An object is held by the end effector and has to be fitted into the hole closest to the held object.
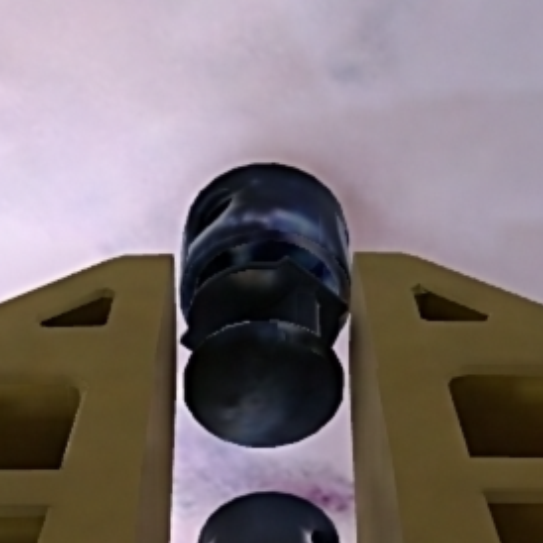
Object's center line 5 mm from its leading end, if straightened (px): (263,362)
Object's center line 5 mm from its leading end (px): (263,366)
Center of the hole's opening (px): (266,302)
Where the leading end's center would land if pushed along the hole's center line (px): (263,275)
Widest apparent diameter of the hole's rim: 144 px
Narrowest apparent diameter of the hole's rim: 116 px
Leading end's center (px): (263,317)
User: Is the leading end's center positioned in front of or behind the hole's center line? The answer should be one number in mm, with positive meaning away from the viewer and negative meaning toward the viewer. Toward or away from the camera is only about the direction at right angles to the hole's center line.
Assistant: -3
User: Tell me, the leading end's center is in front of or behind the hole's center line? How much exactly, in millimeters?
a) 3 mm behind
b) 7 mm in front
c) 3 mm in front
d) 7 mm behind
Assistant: c
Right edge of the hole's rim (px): (338,301)
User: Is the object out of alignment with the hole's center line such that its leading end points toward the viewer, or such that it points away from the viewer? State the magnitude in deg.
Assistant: Toward, 5 deg
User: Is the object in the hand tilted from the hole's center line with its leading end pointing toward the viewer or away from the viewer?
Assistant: Toward
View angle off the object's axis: 48 deg
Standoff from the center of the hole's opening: 5 mm
